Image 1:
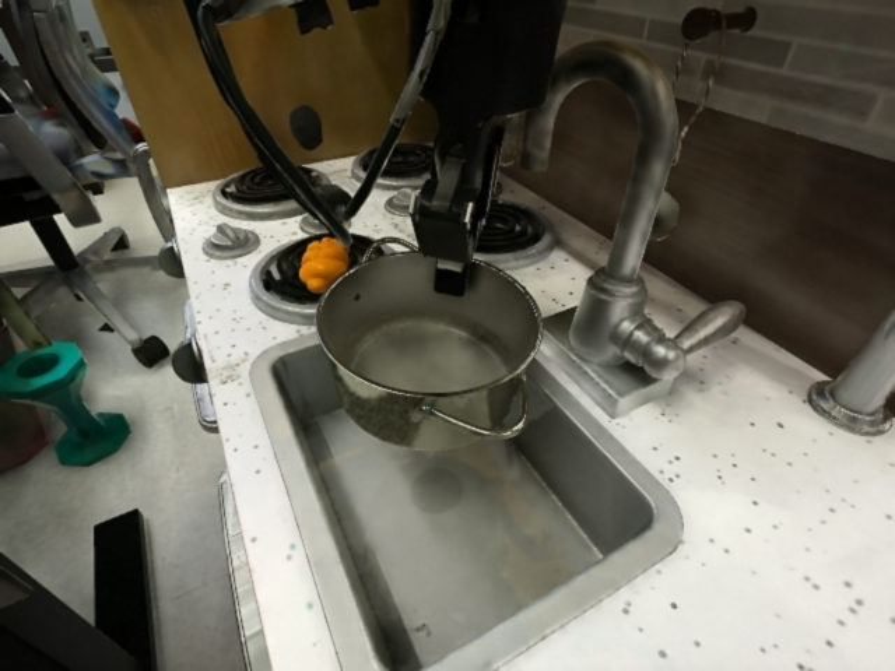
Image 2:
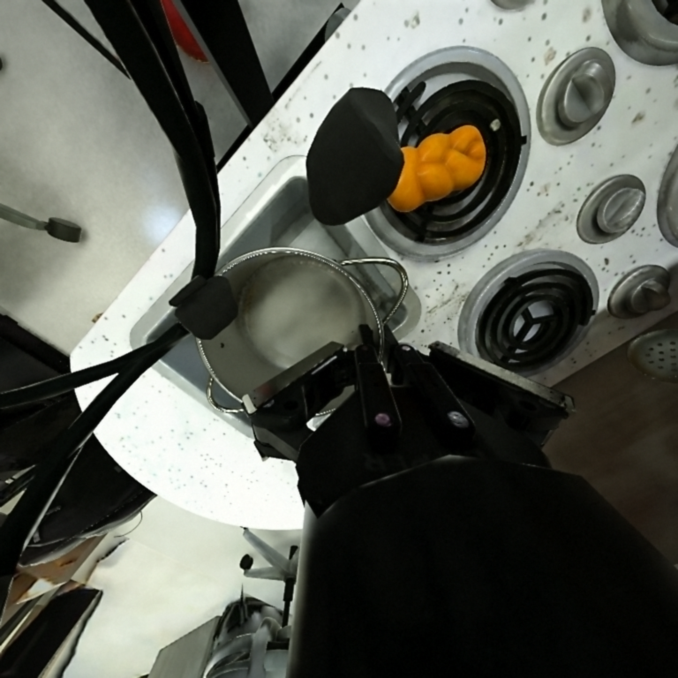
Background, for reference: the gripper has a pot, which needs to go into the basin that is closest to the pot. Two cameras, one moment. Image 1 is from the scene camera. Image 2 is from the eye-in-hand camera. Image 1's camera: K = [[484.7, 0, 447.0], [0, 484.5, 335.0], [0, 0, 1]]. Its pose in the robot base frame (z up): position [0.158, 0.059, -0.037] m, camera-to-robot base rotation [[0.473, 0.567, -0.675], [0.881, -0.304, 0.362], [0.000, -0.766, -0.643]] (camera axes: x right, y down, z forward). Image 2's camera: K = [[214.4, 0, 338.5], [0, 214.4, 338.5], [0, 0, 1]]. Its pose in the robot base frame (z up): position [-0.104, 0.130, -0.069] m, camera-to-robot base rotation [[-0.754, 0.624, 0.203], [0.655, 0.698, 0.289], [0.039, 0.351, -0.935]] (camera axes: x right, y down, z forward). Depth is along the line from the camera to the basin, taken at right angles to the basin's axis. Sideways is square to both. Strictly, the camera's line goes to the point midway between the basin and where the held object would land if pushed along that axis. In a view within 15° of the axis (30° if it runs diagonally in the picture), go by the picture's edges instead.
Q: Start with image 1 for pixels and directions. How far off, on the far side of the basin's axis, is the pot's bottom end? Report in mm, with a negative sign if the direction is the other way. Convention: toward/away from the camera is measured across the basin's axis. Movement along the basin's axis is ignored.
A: +31

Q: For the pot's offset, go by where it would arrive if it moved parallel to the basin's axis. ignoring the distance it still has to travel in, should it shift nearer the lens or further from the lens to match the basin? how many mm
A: nearer the lens, 31 mm

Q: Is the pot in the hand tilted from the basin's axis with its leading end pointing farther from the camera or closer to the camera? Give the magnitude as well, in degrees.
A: 3° farther

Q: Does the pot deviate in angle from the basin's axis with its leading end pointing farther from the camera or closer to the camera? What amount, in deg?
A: 3° farther
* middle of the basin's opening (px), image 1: (435, 426)
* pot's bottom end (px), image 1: (426, 382)
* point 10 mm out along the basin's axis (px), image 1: (435, 415)
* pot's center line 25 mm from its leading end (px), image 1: (428, 355)
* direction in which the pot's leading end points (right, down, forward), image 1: [-0.07, 0.74, 0.67]
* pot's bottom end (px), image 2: (303, 319)
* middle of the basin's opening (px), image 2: (276, 330)
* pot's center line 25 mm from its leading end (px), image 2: (299, 329)
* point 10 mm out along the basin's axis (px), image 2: (273, 333)
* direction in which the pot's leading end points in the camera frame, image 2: [-0.01, -0.42, 0.91]
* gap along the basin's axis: 7 mm
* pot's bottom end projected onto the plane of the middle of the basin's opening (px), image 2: (304, 317)
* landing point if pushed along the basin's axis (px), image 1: (427, 389)

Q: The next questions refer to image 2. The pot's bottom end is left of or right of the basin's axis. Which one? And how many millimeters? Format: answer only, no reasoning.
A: 17 mm right

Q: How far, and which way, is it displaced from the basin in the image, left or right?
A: 17 mm right

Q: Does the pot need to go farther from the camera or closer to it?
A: Farther from the camera, by 27 mm.

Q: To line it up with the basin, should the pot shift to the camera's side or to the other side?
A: the other side
